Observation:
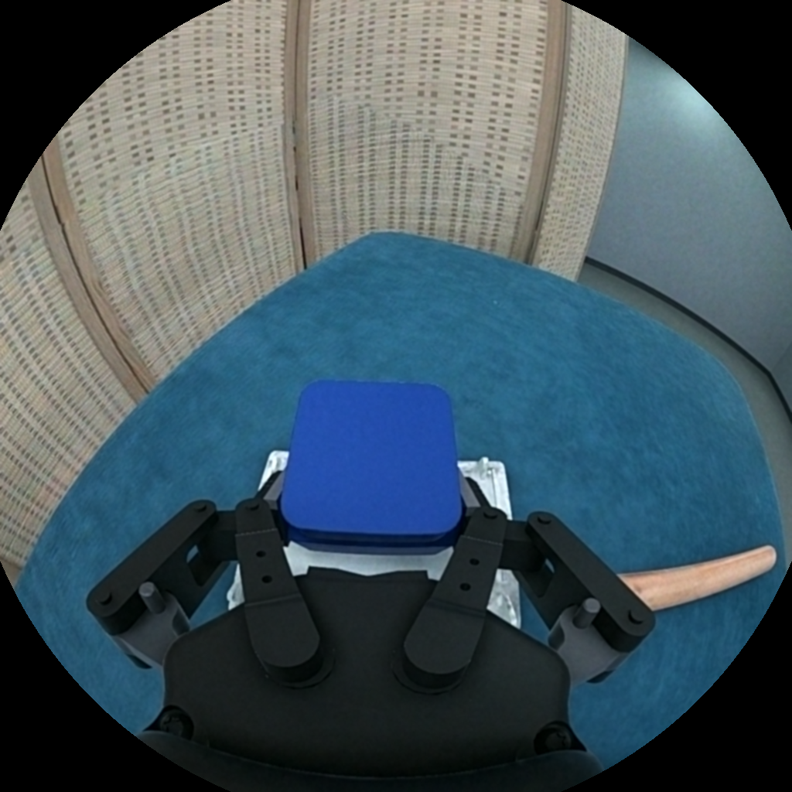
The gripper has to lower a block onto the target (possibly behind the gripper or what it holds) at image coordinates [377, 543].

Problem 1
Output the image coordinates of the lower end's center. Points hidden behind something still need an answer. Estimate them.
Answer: (373, 494)

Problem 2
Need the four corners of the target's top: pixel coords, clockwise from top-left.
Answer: (266, 448), (503, 460), (522, 631), (228, 613)

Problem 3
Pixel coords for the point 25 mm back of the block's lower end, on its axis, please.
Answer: (373, 479)

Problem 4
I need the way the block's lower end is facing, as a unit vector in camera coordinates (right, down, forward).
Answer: [-0.06, 0.58, 0.81]

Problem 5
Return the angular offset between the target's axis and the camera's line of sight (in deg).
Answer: 12

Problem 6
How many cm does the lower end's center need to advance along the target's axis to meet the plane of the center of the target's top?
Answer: Hard to tell from nearly end-on: about 0.20 to 1.80 cm. A look from the side would help.

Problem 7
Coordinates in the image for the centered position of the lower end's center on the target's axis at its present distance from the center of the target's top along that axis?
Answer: (377, 540)

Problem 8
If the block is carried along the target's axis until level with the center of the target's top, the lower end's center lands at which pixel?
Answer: (374, 499)

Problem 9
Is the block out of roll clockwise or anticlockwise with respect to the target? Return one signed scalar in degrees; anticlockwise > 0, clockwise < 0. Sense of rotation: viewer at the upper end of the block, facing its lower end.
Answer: 2

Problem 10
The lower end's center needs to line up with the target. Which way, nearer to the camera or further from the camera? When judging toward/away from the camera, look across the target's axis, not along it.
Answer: nearer

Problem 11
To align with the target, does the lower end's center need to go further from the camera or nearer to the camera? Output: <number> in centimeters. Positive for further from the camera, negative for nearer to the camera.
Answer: -2.49

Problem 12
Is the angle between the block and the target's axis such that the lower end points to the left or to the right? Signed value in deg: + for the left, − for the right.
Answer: 1

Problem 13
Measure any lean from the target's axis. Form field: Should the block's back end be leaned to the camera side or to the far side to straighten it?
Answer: The back end should be leaned 5° to the far side.
